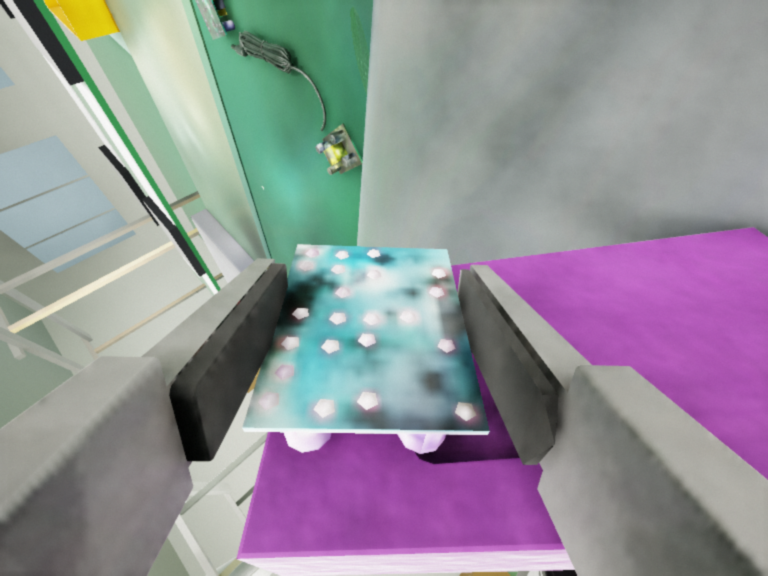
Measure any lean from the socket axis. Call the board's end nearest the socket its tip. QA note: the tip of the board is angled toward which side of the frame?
Left

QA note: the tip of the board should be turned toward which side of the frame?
Right

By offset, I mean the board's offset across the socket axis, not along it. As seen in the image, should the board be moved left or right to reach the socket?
Right

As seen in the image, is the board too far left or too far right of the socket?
Too far left
